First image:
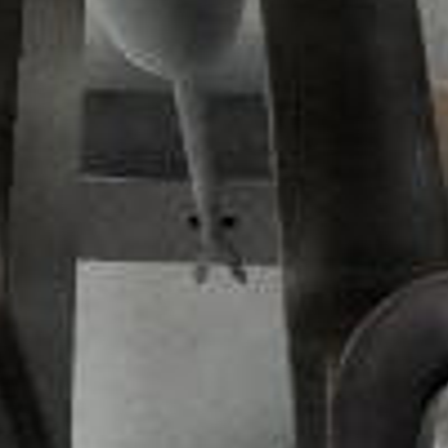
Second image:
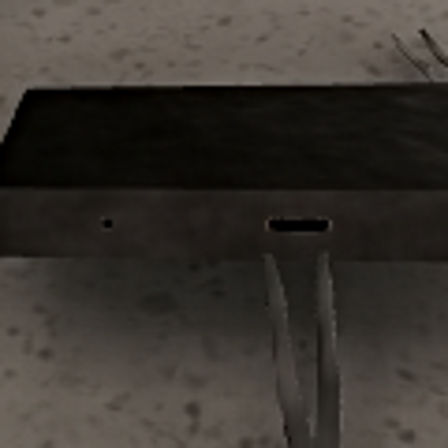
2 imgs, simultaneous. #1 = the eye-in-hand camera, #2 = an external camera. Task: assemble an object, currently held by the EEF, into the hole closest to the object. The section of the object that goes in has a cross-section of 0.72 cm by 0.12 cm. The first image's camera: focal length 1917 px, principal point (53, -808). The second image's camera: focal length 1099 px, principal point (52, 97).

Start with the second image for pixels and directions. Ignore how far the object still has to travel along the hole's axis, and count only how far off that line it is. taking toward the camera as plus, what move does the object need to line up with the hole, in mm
-7 mm

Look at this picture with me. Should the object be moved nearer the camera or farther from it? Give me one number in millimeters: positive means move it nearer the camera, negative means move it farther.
-7 mm

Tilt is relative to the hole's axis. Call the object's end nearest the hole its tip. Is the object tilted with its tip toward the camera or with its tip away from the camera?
It's tilted 10.0° with its tip toward the camera.
